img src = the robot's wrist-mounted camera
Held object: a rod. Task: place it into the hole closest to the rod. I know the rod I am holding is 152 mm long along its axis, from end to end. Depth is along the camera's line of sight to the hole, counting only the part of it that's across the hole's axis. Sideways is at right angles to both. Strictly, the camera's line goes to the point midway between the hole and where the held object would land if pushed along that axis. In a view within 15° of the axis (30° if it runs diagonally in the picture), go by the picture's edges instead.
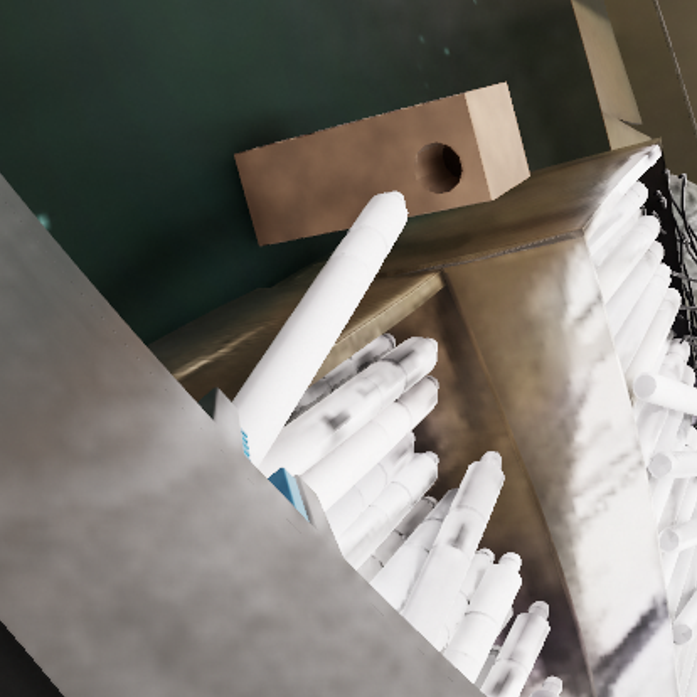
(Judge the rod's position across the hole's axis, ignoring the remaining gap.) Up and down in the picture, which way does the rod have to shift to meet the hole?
Up

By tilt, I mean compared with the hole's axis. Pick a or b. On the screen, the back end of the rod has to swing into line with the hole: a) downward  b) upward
b

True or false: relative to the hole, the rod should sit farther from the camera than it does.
False
